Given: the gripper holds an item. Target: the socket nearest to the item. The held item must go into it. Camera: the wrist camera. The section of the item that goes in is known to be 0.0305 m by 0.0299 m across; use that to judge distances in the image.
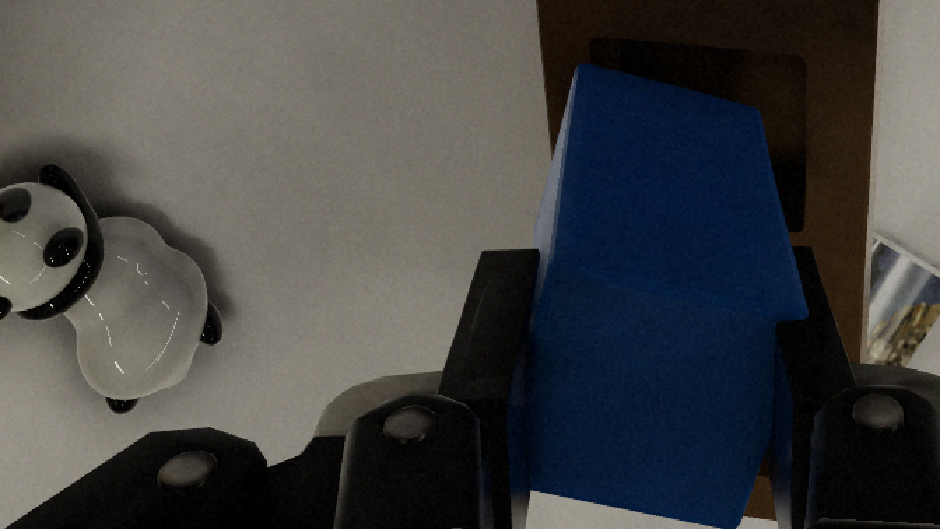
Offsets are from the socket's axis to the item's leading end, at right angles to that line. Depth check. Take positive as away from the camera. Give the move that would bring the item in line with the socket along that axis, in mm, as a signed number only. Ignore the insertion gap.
-4.3

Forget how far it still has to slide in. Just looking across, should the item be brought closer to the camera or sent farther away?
closer

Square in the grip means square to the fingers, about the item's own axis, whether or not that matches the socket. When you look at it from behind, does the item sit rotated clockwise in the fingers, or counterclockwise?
clockwise

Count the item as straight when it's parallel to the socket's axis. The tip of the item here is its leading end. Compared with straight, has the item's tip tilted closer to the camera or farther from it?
Farther from the camera.

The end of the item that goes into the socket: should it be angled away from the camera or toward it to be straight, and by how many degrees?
Toward the camera, 14°

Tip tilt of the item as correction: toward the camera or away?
As correction, the tip should be tilted 14° toward the camera.

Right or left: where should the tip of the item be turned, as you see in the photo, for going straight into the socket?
right

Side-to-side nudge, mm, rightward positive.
6.1 mm

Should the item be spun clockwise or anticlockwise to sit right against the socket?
anticlockwise

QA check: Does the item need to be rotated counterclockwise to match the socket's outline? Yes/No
Yes
